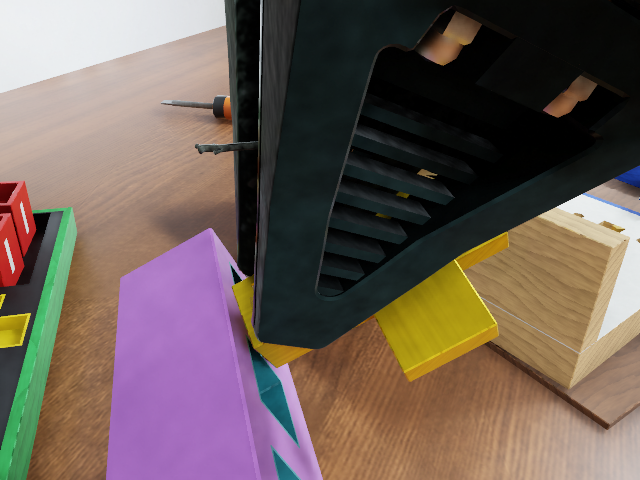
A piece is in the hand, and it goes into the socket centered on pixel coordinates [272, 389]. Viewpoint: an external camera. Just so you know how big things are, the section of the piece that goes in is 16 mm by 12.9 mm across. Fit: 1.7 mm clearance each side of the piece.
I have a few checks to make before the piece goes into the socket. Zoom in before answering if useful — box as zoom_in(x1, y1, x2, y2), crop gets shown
zoom_in(40, 90, 430, 480)
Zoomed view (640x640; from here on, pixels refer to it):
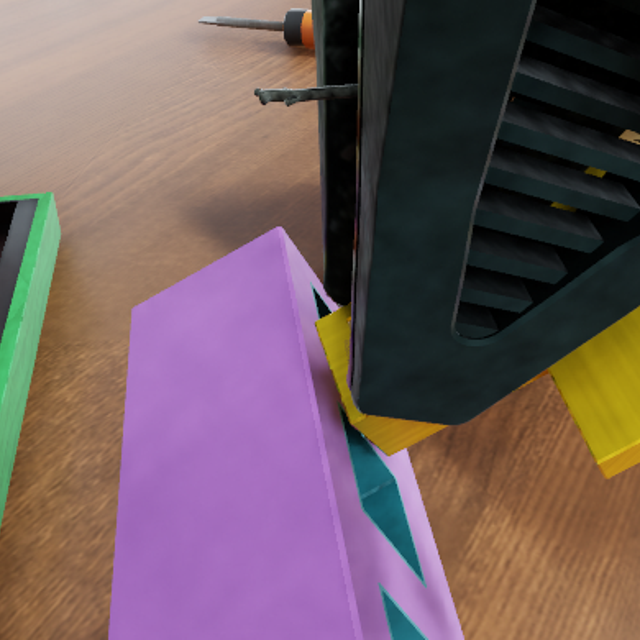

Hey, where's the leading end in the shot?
[350, 390]

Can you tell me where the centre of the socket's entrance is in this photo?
[380, 492]

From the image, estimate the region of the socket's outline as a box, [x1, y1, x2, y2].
[339, 405, 424, 583]

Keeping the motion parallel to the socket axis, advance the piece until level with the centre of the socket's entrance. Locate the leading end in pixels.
[330, 401]

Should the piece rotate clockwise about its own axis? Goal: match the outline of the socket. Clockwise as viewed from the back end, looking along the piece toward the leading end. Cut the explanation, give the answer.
yes

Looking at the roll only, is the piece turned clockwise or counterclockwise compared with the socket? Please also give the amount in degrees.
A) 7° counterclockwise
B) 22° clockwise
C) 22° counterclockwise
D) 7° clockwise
C

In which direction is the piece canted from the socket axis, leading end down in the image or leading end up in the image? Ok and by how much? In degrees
1° up

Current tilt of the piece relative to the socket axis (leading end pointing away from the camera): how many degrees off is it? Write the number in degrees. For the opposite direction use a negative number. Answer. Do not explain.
1

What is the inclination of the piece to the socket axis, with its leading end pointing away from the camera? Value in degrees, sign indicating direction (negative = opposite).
1

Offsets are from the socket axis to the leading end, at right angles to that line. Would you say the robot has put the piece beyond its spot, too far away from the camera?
No
